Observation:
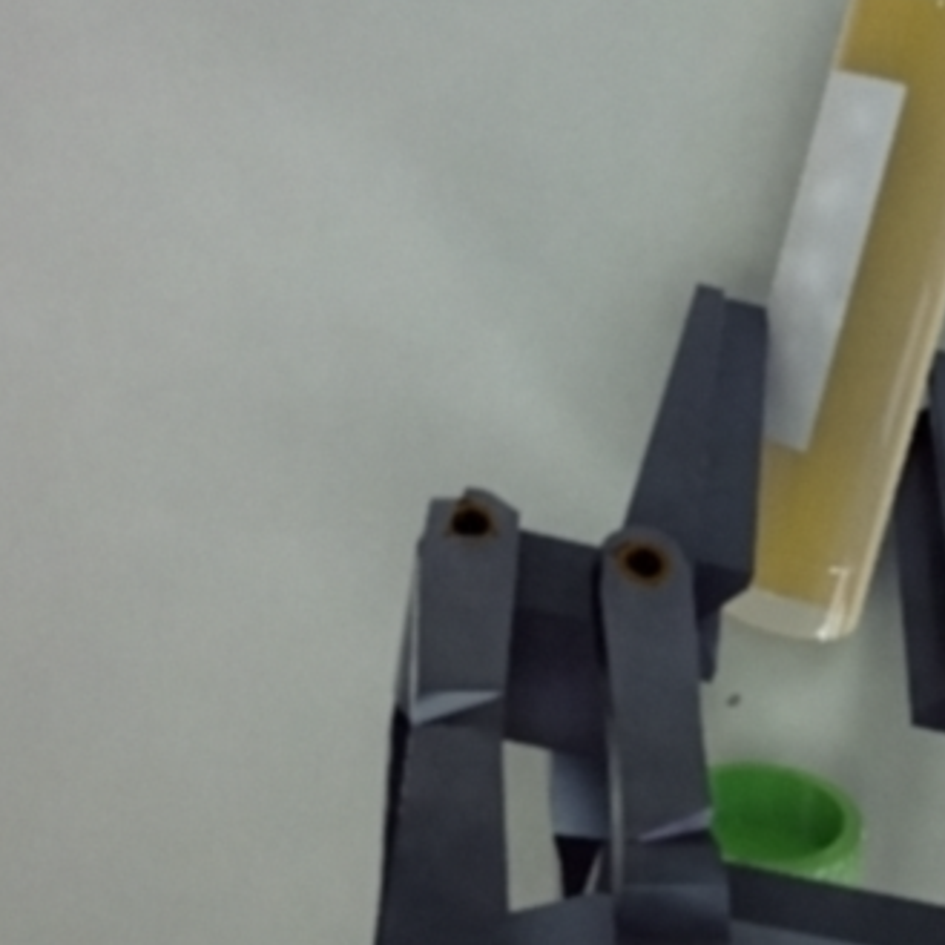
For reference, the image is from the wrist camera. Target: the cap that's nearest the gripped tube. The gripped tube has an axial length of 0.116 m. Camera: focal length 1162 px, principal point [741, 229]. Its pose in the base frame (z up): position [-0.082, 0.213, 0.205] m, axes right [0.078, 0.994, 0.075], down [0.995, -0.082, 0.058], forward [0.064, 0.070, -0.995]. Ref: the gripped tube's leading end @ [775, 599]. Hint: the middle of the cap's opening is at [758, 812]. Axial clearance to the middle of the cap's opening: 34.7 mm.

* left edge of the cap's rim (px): [672, 805]
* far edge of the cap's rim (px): [761, 769]
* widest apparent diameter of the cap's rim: 171 px
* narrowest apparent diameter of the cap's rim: 90 px
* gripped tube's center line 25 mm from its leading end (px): [814, 455]
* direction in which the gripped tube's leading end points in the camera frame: [-0.25, 0.96, 0.10]
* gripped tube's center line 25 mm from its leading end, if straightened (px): [784, 448]
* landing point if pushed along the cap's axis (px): [762, 806]
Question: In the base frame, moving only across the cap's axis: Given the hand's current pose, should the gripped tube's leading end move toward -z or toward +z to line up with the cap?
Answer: +z
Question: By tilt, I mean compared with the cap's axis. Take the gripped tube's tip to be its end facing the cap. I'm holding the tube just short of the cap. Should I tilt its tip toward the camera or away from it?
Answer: Toward the camera.
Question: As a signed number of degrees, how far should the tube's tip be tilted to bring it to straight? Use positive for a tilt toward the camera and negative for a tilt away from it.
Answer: +3°
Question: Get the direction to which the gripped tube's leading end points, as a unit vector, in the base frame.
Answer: [0.94, -0.33, -0.06]
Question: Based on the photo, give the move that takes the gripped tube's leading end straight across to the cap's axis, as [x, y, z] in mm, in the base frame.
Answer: [-0.1, -0.7, 1.8]
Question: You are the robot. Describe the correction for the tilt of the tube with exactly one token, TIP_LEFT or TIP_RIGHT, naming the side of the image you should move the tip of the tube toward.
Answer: TIP_RIGHT
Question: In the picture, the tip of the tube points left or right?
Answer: left
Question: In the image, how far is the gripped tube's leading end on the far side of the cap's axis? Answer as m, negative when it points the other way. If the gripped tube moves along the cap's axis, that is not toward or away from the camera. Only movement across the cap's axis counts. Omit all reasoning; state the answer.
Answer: 0.002
